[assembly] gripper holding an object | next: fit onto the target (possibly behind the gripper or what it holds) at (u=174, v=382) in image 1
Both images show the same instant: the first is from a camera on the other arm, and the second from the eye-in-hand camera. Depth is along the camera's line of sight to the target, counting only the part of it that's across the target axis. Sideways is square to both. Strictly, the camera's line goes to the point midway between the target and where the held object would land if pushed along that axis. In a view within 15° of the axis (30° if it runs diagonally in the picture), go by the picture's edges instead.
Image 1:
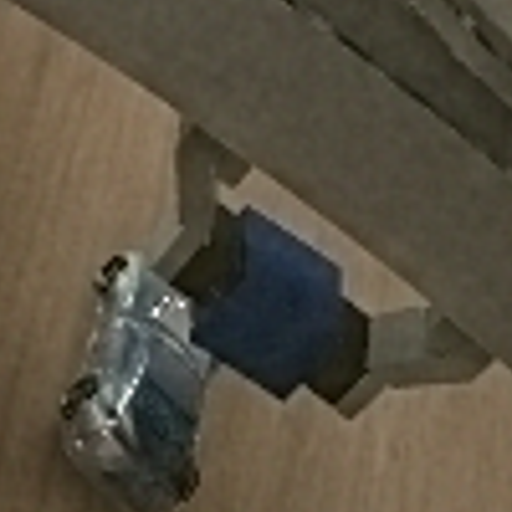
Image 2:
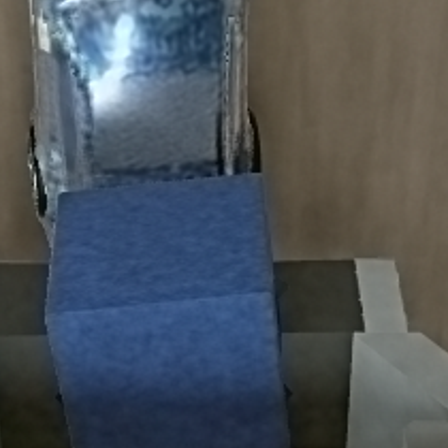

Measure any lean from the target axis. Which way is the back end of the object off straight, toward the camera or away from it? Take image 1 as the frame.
Toward the camera, by 3°.
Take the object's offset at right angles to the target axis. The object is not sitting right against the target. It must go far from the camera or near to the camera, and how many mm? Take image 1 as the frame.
Far from the camera, by 3 mm.
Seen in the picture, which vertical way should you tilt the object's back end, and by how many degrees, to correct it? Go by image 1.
Down, 9°
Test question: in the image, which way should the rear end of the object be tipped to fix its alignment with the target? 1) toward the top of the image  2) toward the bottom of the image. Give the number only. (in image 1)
2
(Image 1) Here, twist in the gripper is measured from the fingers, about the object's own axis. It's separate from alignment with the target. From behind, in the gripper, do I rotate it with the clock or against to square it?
with
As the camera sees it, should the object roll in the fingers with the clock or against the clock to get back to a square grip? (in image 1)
with the clock
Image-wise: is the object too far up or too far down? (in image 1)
Too far up
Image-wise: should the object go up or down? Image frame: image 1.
Down
